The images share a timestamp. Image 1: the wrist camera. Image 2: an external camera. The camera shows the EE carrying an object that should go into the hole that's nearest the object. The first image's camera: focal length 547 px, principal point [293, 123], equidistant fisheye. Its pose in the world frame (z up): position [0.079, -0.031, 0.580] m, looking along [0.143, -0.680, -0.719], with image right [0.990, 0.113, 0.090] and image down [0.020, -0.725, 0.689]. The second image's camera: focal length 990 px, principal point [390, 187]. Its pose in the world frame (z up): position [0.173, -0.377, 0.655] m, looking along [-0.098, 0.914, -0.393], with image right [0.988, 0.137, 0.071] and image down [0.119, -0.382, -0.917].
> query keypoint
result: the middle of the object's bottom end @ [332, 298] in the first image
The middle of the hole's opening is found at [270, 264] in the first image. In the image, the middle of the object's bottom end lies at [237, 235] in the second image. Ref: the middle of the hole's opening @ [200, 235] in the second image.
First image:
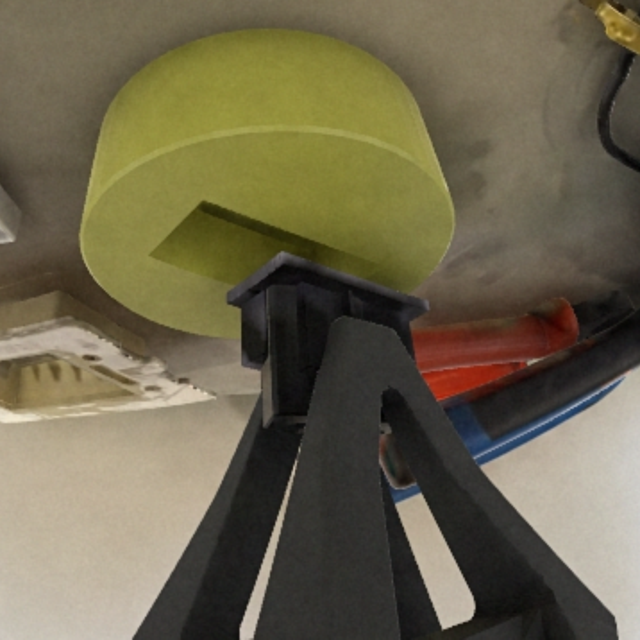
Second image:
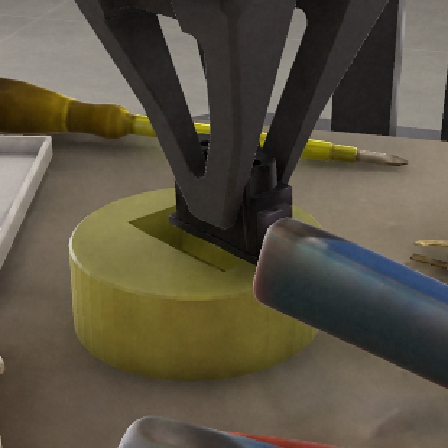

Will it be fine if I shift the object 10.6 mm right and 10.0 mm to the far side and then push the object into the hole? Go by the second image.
Not yet. That move goes the wrong way. Shift the object 10.6 mm left and 10.0 mm to the far side. Then slide it straight in.
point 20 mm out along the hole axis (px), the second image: [200, 173]
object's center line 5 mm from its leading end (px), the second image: [237, 219]
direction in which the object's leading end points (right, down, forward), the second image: [-0.06, 0.92, 0.39]
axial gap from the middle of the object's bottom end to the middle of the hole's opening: 4.8 mm
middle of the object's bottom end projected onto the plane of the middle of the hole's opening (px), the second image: [237, 250]
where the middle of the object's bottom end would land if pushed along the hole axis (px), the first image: [329, 279]
